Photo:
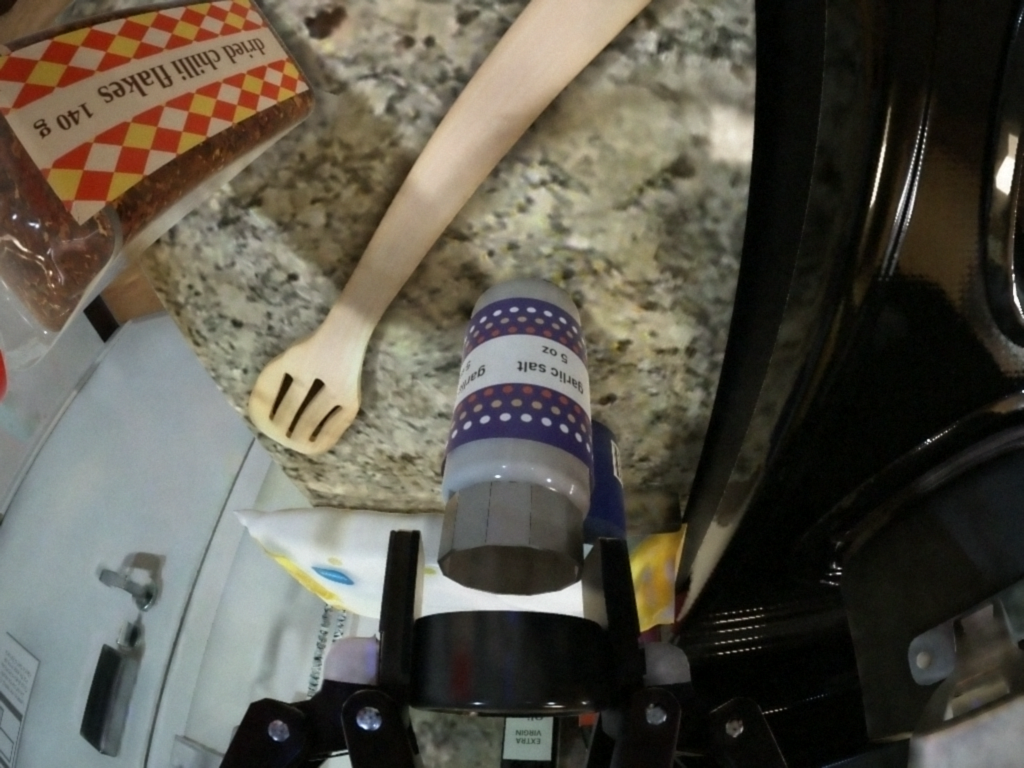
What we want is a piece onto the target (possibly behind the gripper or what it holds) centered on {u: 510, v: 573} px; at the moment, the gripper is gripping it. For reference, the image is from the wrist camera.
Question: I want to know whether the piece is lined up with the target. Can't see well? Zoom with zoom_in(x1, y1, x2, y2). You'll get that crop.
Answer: zoom_in(330, 428, 670, 768)
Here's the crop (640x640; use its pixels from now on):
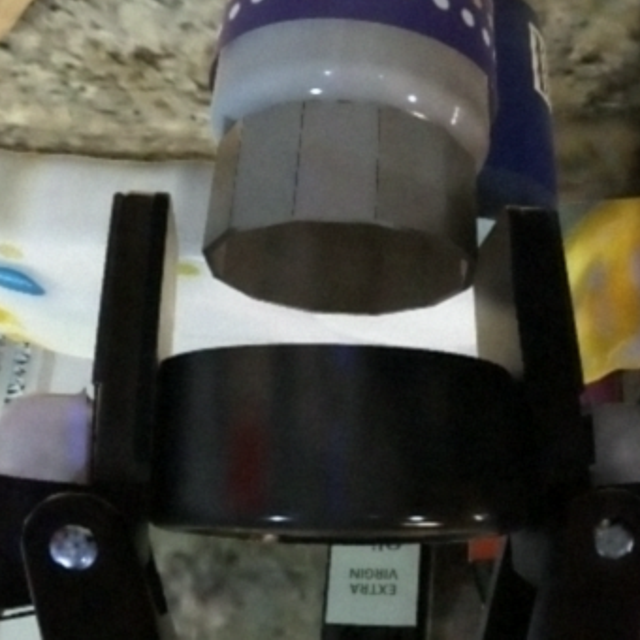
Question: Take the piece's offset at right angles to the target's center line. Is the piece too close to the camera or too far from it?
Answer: Too close
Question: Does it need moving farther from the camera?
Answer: Yes.
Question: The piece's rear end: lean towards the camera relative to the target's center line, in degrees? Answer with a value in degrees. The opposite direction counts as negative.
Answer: -1.4
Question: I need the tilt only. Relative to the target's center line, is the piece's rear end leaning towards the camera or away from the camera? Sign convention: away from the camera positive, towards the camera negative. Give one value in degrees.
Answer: 1.4
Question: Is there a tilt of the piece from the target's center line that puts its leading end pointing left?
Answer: yes
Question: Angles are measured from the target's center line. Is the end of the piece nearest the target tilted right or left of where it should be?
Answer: left
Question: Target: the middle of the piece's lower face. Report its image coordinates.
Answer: (331, 379)
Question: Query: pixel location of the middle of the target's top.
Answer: (339, 273)
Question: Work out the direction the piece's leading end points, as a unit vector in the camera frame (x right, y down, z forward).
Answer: [-0.02, -0.73, 0.68]
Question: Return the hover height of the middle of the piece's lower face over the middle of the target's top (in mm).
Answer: 17.7
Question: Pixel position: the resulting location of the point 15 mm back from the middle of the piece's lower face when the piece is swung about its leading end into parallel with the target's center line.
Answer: (323, 492)
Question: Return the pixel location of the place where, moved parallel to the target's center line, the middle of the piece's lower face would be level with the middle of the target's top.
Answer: (339, 254)
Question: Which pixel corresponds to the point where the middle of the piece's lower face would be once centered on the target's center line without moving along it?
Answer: (331, 391)
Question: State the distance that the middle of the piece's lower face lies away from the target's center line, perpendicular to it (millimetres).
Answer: 6.9
